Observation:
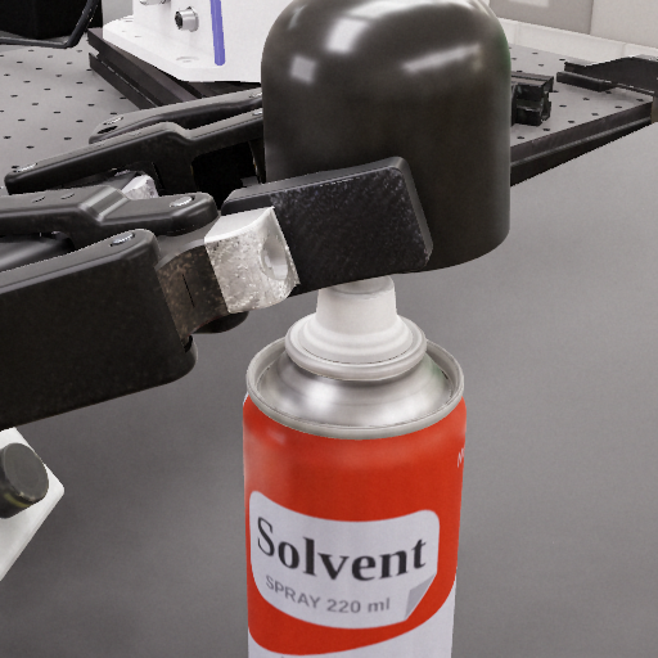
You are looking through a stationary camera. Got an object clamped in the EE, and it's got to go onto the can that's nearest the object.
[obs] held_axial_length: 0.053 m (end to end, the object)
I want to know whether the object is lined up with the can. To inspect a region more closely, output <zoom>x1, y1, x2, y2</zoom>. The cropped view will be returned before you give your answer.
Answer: <zoom>150, 0, 560, 410</zoom>
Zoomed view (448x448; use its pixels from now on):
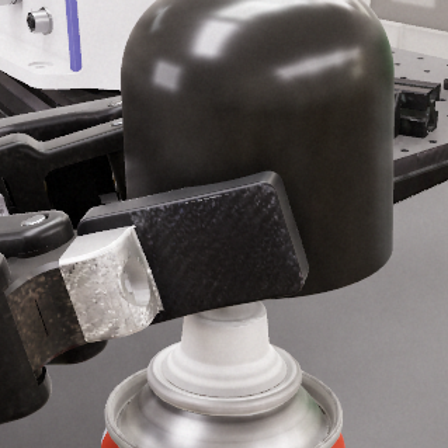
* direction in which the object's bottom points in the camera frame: [0.04, 0.90, 0.44]
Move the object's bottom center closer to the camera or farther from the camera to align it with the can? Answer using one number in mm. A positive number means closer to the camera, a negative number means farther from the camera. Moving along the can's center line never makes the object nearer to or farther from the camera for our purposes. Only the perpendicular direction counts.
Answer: 2.4
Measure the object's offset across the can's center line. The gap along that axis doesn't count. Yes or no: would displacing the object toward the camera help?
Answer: Yes
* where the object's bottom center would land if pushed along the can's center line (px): [259, 302]
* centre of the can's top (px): [225, 306]
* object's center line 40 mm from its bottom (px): [256, 50]
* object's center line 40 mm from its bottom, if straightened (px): [266, 50]
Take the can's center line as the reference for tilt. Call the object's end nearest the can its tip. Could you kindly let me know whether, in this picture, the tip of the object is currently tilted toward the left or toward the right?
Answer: The tip is tilted toward the right.
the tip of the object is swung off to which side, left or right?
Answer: right
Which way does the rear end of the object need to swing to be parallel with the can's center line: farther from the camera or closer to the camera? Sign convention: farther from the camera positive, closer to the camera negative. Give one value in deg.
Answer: -1
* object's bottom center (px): [260, 248]
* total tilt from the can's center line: 3 deg
